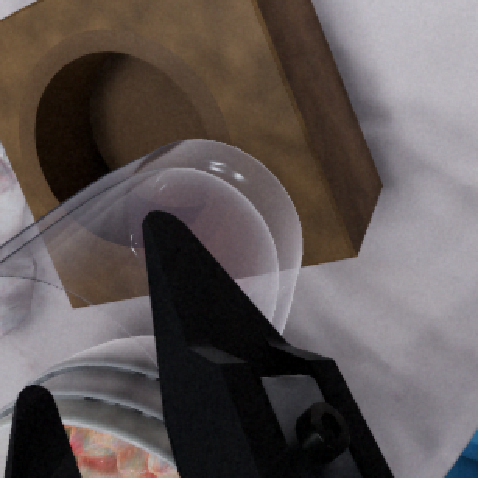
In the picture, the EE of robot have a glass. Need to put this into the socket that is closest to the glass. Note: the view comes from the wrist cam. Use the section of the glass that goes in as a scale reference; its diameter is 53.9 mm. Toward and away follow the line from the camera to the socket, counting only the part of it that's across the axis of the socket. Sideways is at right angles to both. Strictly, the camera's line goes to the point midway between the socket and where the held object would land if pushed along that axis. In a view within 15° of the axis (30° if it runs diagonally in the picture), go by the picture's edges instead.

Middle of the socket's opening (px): (117, 152)
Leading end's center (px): (210, 227)
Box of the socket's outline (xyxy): [34, 52, 212, 247]
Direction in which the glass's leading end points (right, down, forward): [0.38, -0.23, 0.89]
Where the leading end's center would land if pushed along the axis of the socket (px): (211, 226)
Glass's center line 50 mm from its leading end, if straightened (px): (104, 345)

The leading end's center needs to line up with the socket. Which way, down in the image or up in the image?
Up

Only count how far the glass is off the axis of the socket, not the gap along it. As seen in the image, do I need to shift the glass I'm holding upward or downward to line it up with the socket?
upward

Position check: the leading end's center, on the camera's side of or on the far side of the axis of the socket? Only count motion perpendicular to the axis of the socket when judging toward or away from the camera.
Camera's side

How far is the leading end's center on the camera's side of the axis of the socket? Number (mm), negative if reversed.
8.8

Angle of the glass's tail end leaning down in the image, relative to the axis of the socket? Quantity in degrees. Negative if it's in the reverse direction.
1

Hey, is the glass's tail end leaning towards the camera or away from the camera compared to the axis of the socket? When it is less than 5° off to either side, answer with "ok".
ok
